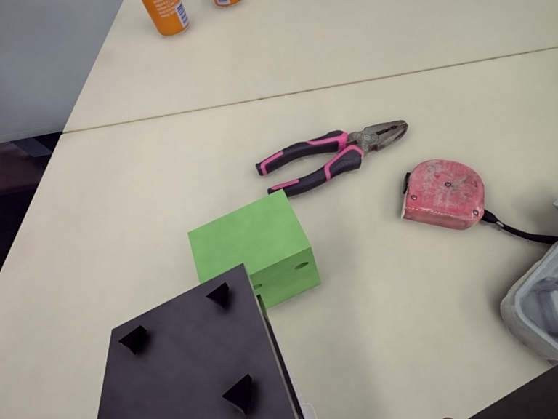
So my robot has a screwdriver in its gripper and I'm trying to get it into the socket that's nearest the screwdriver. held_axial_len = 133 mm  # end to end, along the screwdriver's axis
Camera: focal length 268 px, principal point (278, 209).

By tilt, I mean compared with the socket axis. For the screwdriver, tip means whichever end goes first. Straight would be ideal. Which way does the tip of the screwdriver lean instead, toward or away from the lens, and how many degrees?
Away from the lens, 22°
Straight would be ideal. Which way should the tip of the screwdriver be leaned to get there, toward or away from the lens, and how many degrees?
Toward the lens, 22°
